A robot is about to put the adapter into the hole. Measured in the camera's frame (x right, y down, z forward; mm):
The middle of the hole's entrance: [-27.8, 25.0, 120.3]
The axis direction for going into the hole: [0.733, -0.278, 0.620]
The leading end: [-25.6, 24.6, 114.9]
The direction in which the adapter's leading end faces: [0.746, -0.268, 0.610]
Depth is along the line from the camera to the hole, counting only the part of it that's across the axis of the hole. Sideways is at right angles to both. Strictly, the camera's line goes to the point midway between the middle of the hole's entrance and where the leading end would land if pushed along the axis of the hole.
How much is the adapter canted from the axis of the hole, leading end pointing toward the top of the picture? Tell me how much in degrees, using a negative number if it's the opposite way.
-1
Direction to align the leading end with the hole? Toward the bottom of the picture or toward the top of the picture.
up
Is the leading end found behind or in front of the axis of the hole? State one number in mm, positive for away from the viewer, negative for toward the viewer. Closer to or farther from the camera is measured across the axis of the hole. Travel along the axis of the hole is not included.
-5.4
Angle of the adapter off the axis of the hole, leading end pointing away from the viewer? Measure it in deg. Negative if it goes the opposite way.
-1
